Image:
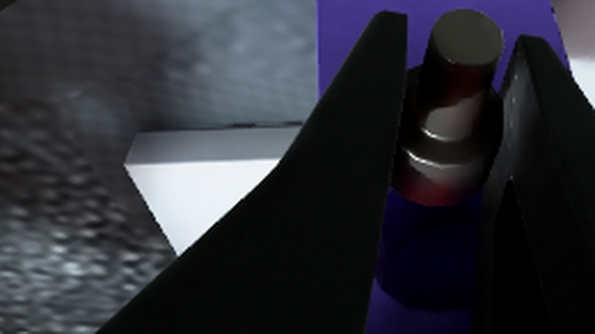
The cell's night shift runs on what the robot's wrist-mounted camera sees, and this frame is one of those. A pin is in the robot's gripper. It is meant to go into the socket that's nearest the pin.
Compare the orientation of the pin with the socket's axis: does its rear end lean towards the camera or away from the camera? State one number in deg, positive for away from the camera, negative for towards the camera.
-5

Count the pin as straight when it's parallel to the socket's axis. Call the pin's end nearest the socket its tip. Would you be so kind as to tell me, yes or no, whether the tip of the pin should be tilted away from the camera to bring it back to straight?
No

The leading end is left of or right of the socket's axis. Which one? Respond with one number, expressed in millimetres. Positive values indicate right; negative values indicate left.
0.4

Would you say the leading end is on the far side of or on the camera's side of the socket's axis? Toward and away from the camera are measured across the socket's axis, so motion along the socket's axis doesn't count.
far side

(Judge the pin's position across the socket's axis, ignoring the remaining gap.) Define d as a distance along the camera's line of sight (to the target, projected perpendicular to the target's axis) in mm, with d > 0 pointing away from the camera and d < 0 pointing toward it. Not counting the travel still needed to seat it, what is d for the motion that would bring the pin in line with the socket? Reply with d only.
-1.8
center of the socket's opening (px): (443, 234)
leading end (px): (433, 153)
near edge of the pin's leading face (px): (441, 208)
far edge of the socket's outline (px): (432, 168)
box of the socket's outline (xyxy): [366, 168, 520, 310]
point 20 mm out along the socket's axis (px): (424, 124)
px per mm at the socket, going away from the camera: 7.9
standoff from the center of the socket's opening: 12.7 mm
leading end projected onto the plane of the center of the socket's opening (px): (445, 220)
